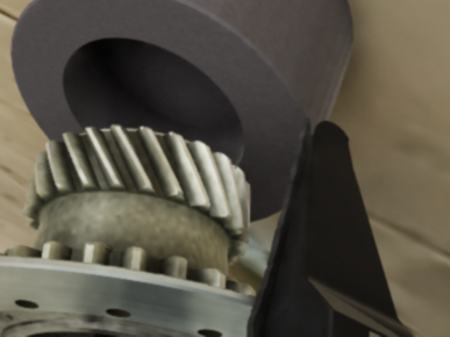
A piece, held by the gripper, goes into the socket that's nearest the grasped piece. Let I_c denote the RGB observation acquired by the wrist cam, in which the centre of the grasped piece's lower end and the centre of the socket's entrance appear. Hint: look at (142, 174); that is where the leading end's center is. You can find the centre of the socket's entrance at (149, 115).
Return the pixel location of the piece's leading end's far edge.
(116, 212)
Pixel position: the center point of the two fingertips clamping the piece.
(239, 165)
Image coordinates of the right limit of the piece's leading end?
(241, 198)
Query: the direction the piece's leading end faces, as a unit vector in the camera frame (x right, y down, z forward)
[0.14, -0.76, 0.63]
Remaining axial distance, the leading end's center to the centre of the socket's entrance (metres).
0.0190 m
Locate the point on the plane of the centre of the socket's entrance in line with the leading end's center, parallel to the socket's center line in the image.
(175, 115)
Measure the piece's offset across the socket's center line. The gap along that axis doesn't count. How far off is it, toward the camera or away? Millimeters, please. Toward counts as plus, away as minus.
+5.5 mm
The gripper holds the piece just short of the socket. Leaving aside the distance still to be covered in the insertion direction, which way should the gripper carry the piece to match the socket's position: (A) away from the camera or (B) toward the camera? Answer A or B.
A
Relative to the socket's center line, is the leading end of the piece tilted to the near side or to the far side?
near side
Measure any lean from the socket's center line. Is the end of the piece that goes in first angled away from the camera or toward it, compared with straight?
toward
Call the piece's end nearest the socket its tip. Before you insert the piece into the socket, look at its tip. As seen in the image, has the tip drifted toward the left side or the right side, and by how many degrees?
The left side, 19 degrees
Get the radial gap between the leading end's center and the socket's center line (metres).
0.0077 m
